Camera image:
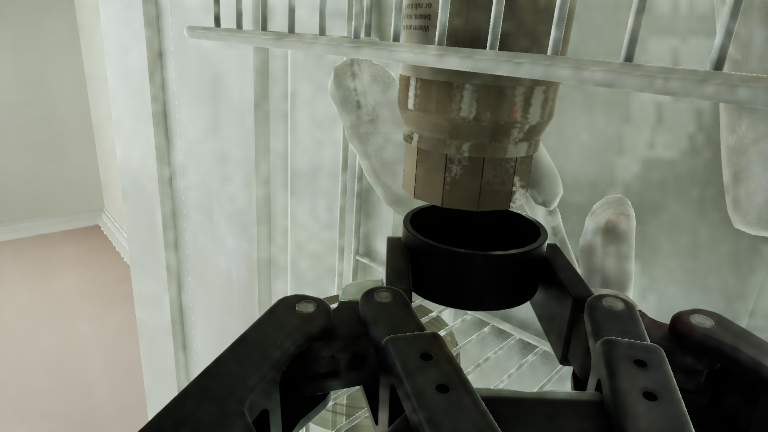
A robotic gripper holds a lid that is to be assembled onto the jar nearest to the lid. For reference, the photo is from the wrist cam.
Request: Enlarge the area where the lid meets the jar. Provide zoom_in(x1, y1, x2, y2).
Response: zoom_in(310, 50, 630, 370)
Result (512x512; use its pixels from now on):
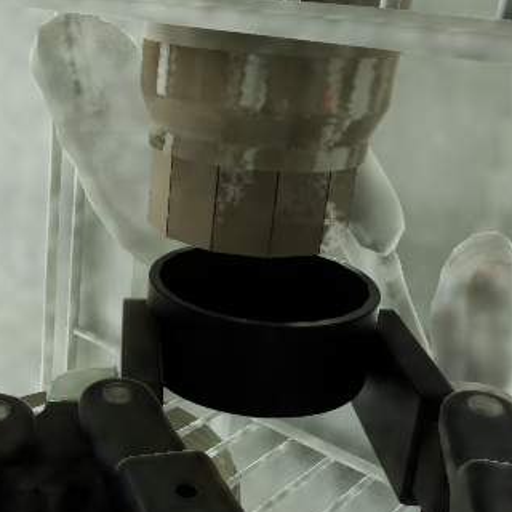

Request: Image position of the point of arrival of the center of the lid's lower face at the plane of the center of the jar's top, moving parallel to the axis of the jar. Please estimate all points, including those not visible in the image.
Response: (267, 235)

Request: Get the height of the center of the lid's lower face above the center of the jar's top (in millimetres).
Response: 8.8 mm

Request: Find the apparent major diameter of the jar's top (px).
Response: 196 px

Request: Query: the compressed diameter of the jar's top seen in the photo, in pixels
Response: 57 px

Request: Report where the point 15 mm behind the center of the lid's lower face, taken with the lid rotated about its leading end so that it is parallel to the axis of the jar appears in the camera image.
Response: (253, 347)

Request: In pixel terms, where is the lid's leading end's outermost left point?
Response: (149, 267)

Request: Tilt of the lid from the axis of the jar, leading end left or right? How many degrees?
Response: Left, 1 degree

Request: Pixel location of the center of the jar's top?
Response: (246, 225)

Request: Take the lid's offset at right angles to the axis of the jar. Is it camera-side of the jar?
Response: Yes.

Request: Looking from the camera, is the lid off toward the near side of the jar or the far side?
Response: Near side

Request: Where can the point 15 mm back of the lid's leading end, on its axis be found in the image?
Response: (255, 347)

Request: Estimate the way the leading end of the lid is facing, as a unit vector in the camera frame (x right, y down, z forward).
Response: [0.03, -0.93, -0.36]

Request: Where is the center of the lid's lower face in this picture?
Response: (262, 278)
